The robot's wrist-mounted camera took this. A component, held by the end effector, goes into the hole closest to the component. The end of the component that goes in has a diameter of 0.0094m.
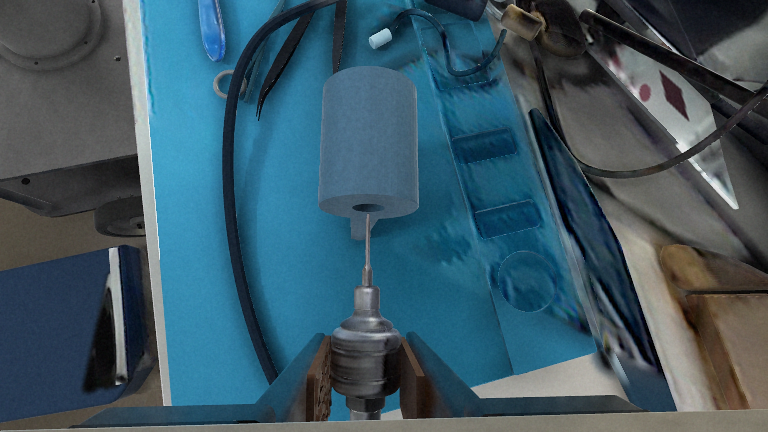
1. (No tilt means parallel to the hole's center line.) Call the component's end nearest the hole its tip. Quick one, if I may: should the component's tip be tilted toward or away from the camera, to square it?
Away
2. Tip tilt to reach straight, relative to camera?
8° away from the camera.
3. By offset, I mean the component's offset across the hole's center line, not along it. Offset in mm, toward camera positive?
3.2 mm
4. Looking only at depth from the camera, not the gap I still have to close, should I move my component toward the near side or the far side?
Toward the far side.
